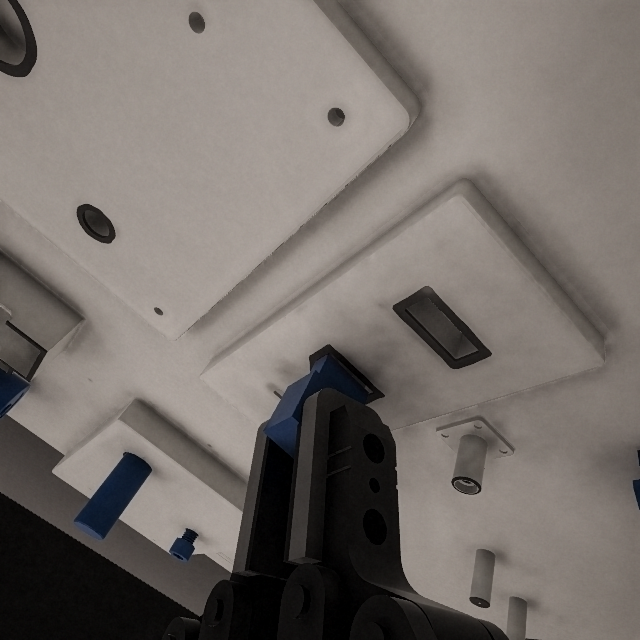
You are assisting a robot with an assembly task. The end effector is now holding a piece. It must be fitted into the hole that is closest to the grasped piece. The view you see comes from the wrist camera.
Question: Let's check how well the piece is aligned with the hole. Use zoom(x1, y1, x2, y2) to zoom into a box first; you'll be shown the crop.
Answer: zoom(290, 300, 410, 420)
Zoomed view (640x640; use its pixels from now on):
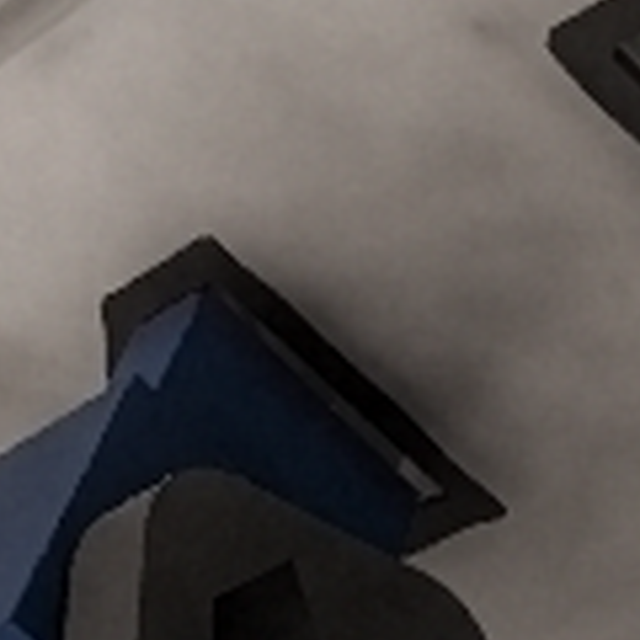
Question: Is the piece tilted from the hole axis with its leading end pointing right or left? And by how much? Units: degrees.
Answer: 0.9 degrees left
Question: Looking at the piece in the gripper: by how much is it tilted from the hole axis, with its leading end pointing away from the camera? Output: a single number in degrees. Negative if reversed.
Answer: 6.6
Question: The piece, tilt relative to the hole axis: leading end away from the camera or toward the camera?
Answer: Away
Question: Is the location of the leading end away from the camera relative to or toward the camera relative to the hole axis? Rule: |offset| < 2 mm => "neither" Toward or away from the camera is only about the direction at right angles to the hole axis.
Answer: Toward
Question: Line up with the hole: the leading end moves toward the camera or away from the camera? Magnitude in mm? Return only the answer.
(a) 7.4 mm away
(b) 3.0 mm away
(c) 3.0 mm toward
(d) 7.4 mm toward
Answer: b
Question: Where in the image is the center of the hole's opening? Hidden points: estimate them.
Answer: x=273, y=415
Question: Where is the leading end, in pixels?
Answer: x=266, y=418
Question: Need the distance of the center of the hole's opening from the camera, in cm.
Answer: 13.7 cm
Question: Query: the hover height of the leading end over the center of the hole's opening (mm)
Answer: 2.7
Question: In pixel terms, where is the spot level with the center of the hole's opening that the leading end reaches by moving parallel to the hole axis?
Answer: x=283, y=382
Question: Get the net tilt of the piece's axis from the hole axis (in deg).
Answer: 6.7
